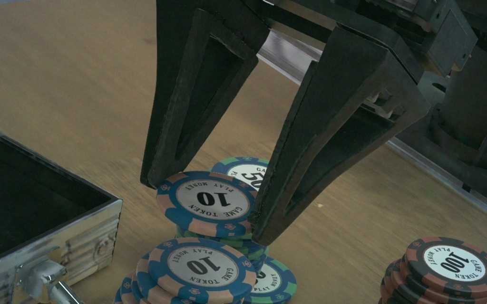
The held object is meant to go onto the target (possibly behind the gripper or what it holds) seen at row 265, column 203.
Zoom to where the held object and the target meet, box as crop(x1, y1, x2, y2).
crop(60, 74, 290, 304)
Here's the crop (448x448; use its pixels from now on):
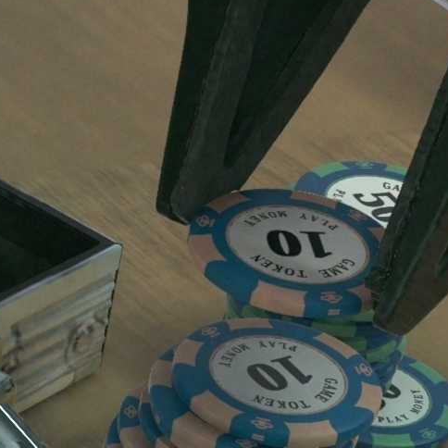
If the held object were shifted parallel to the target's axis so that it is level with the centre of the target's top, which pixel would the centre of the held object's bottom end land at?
(268, 381)
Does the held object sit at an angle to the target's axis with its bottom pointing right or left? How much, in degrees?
1° right
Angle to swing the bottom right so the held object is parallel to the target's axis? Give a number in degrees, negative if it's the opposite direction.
-1
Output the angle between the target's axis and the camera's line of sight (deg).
58
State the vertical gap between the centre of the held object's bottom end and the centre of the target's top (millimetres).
26.9
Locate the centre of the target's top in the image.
(279, 373)
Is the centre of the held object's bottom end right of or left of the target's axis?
Left
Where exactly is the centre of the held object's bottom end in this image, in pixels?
(294, 258)
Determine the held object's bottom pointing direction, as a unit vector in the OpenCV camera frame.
[-0.18, 0.86, 0.48]
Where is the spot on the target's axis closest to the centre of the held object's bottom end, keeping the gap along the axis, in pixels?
(305, 251)
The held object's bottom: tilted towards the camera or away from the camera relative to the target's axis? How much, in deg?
1° away
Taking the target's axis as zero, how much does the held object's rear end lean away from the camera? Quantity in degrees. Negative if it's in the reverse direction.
-1
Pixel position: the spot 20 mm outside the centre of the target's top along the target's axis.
(298, 283)
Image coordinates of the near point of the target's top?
(266, 431)
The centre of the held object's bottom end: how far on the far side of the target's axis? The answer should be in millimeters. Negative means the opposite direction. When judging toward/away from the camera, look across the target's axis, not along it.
-3.5
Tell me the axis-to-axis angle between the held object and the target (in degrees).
1
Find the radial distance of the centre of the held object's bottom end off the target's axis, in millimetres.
3.9
